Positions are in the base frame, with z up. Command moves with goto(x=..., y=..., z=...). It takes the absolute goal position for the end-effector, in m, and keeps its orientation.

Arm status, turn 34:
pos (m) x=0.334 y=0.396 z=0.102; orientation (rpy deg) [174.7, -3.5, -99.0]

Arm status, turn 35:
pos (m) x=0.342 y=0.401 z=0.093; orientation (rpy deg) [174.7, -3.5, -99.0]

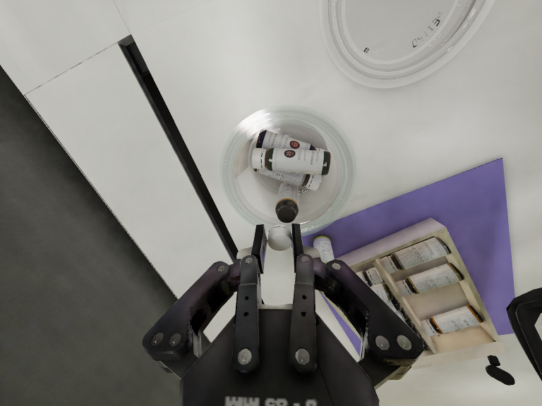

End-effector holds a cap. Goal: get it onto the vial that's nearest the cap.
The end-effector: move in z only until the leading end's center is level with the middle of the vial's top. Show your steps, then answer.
Now at x=0.342 y=0.401 z=0.093
Move by x=0.000 y=0.000 z=-0.017
x: 0.342 + 0.000 = 0.342
y: 0.401 + 0.000 = 0.401
z: 0.093 - 0.017 = 0.076
Answer: goto(x=0.342, y=0.401, z=0.076)
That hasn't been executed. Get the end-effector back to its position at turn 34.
goto(x=0.334, y=0.396, z=0.102)
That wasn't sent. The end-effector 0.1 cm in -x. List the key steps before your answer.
Now at x=0.342 y=0.401 z=0.093
Move by x=-0.001 y=0.000 z=0.000
x: 0.342 - 0.001 = 0.341
y: 0.401 + 0.000 = 0.401
z: 0.093 + 0.000 = 0.093
Answer: goto(x=0.341, y=0.401, z=0.093)
